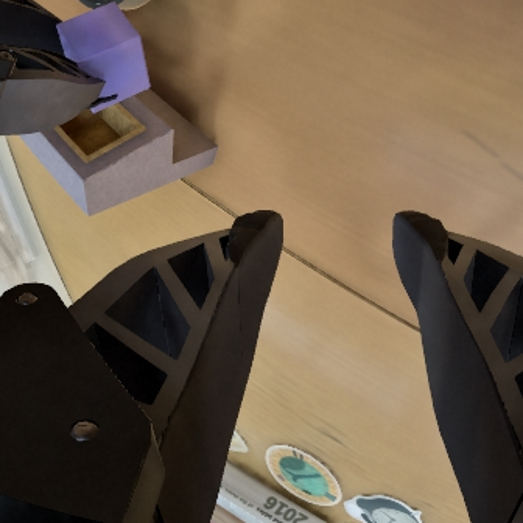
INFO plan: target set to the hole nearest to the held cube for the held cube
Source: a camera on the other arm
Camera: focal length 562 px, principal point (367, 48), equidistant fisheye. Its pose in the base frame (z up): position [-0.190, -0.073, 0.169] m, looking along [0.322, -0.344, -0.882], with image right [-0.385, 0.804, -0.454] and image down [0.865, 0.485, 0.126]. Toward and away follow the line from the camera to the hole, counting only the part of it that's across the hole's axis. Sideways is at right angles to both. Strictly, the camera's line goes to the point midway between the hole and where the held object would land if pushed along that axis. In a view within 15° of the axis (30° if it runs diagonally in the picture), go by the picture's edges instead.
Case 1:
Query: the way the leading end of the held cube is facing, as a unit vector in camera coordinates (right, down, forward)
[-0.11, 0.76, 0.64]

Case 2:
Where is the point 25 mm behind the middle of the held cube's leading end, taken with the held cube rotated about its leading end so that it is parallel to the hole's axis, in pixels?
(109, 34)

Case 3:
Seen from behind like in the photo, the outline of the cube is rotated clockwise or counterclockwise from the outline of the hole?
clockwise

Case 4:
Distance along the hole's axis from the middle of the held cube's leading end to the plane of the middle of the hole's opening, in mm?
27.6 mm

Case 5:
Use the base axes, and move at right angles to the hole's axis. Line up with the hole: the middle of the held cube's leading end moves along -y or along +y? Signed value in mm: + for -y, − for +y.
7.3

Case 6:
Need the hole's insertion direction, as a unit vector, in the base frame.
[0.97, 0.00, -0.25]

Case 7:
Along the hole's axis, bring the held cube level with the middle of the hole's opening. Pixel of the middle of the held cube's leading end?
(111, 126)

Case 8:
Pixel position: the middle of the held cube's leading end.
(109, 81)

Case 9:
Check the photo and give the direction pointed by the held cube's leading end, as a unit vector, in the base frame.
[0.91, 0.06, -0.42]

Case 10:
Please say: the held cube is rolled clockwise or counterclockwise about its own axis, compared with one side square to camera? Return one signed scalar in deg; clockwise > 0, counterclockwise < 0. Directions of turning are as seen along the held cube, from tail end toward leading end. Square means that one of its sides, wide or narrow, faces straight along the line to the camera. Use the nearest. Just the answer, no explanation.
-12

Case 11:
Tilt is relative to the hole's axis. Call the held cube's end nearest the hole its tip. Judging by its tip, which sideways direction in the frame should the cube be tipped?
Left

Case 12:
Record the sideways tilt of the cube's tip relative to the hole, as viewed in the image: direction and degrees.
Right, 10°

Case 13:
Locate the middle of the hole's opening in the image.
(93, 122)

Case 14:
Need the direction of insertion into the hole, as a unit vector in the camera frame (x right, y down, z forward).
[-0.26, 0.81, 0.53]

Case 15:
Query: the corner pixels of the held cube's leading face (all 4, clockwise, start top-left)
(70, 74), (124, 51), (151, 88), (93, 114)

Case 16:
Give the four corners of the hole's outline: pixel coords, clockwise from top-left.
(50, 116), (100, 92), (138, 128), (87, 156)

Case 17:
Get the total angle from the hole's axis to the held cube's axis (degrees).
11 deg
